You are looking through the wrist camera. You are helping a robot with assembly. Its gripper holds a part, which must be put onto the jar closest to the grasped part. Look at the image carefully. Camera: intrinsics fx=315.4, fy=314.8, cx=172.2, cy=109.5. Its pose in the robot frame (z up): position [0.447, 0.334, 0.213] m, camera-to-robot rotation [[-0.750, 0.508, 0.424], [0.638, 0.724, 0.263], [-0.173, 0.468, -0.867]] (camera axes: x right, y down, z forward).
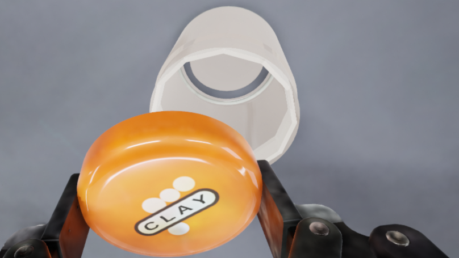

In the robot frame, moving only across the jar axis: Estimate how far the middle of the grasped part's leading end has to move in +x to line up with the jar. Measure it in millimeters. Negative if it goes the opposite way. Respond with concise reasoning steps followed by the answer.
Move right ≈ 16.8 mm, along [-0.68, 0.73, 0.00]
Move away from the camera ≈ -19.1 mm, along [0.73, 0.68, 0.00]
x: 16.8 × -0.68 + -19.1 × 0.73 = -25.4 mm
Answer: -25.4
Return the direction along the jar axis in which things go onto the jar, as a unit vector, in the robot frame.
[0.00, 0.00, -1.00]
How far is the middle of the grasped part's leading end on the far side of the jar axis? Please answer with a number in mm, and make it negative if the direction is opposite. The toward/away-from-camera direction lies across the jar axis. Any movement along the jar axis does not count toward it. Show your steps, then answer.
Leading end at (170, 179), jar at (220, 119)
Gap along the axis ≈ 25.0 mm
Pushed straight on, it lands at (179, 146)
Its miss has a component of 34.1 px away from the camera
Scale that way ≈ 1.79 px/mm
Offset = 34.1 / 1.79 = 19.1 mm
Answer: 19.1
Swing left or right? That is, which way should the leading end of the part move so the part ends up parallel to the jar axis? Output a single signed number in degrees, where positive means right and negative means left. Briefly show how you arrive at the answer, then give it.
Leading end at (170, 179)
10 mm back along its center line: (170, 199)
If it were straight, that would be at (165, 196)
The difference has a component of 5.6 px right
At about 2.55 px/mm, that's 5.6 / 2.55 = 2.2 mm
Its back end leans asin(2.2 / 10) = 13° that way, so its leading end points left
Answer: 13
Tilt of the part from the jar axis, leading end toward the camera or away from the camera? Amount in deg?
5 degrees toward
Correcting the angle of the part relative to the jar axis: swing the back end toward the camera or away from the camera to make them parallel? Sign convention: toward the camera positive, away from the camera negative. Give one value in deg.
5
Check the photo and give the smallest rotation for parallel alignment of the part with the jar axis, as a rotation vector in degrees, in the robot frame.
[13, 5, 0]
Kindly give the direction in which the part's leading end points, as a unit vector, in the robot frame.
[0.08, -0.22, -0.97]
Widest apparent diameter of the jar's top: 145 px
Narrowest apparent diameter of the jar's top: 125 px
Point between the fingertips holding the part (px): (169, 176)
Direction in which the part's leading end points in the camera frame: [-0.04, -0.57, 0.82]
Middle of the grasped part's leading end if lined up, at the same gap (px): (218, 151)
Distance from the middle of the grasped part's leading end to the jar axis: 25.4 mm
